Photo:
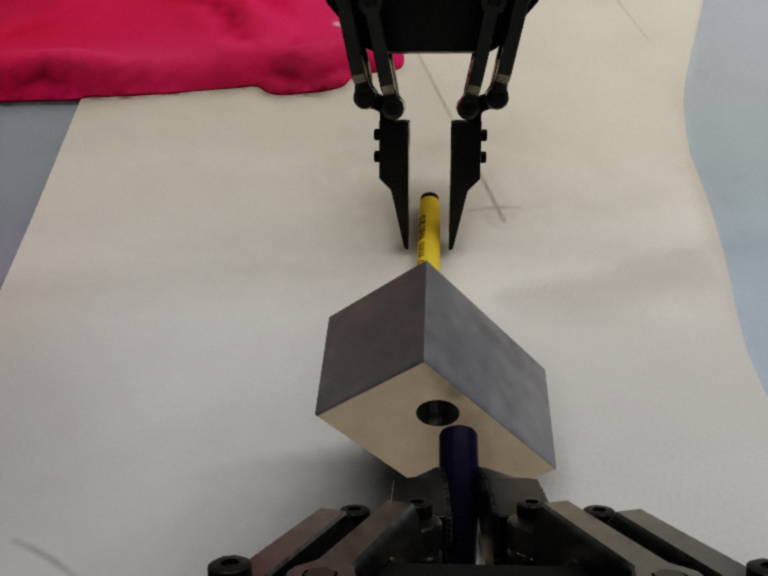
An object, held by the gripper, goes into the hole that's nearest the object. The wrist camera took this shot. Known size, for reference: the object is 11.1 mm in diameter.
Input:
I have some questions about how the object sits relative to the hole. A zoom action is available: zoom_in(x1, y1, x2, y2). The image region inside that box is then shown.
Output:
zoom_in(390, 356, 610, 576)
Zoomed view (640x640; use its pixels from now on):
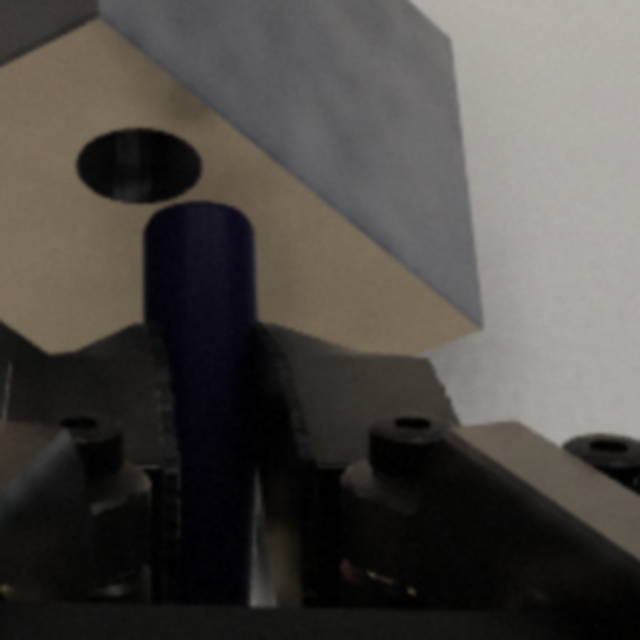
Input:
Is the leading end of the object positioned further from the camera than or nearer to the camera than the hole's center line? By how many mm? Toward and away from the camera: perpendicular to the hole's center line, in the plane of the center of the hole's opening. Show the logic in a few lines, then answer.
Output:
Leading end at (199, 224), hole at (139, 166)
Gap along the axis ≈ 9.7 mm
Pushed straight in, it lands at (198, 145)
Its miss has a component of 21.8 px nearer to the camera
Scale that way ≈ 5.85 px/mm
Offset = 21.8 / 5.85 = 3.7 mm
=> nearer, 3.7 mm
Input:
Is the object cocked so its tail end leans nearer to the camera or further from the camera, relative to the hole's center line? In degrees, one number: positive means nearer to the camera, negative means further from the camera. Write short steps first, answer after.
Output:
If it were straight, the object would be seen about 55° from end-on
It's seen about 64° from end-on
Its tail end leans 64 - 55 = 9° further from the camera, so its leading end points nearer to the camera
=> -9
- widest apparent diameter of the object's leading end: 112 px
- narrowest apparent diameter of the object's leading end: 50 px
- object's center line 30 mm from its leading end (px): (204, 522)
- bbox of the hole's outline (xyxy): [76, 128, 202, 204]
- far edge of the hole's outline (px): (139, 204)
